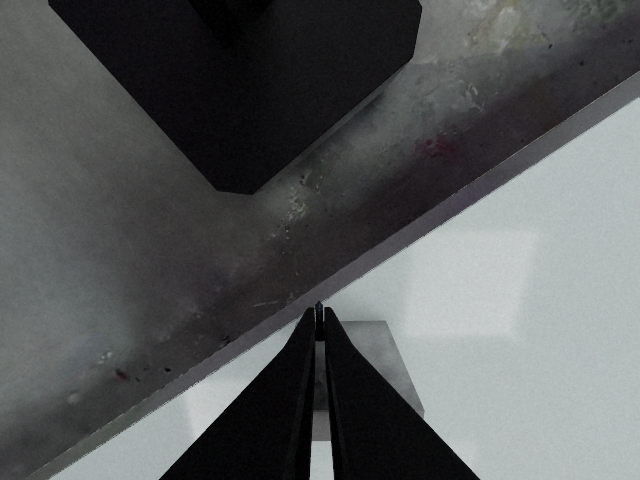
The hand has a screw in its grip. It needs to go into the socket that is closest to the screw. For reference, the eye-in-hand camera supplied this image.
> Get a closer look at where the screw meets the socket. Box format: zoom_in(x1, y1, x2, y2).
zoom_in(230, 240, 390, 400)
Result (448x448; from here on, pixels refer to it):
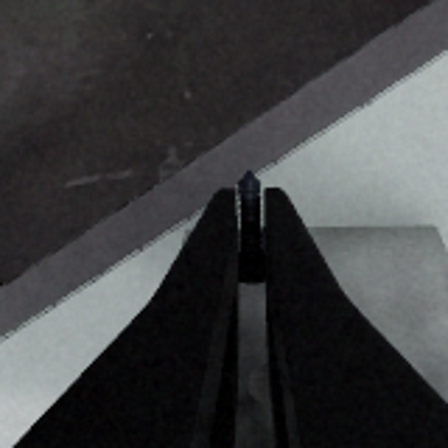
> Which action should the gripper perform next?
Swing the screw's back end 4° away from the viewer, pivoting on its leading end. Shift the screw 0.3 cm to the right and 0.4 cm toward the viewer. Then slide it straight in.
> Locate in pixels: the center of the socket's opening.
[272, 383]
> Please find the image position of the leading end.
[251, 268]
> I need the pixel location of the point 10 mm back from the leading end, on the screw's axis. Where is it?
[250, 217]
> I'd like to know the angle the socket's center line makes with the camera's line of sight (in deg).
43
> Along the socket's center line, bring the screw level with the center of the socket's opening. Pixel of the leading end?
[254, 365]
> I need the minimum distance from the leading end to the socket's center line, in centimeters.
0.5
